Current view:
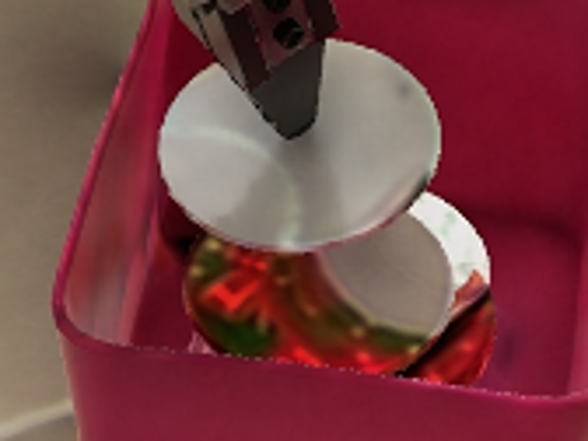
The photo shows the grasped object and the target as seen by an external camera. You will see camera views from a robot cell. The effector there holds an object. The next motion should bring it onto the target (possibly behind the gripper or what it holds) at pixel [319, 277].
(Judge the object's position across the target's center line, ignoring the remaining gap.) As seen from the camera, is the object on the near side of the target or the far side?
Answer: far
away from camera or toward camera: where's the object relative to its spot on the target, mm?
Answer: away from camera, 5 mm
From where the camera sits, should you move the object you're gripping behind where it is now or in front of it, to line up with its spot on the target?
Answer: In front
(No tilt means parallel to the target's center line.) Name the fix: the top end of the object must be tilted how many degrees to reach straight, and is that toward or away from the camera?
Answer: 5.7 degrees away from the camera
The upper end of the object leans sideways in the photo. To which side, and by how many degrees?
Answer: Left, 5.5°
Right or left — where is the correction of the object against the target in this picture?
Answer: Right
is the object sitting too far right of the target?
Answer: no
